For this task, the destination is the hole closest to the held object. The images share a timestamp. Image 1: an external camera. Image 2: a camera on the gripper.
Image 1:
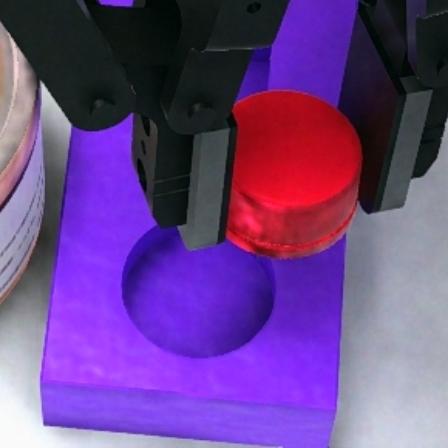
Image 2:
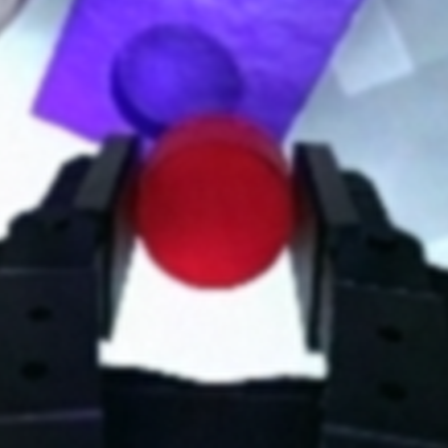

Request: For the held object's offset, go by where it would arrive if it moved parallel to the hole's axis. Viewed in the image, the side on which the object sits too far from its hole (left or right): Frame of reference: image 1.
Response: Right

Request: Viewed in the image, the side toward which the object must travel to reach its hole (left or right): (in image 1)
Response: Left

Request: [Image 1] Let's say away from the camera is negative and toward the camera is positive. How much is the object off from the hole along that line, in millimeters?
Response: -3 mm

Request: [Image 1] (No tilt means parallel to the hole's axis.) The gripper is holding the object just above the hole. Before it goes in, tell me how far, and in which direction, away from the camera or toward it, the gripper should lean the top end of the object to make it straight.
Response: 11 degrees, toward the camera

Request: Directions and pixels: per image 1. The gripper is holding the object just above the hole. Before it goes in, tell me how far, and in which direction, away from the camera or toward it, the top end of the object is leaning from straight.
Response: 11 degrees, away from the camera
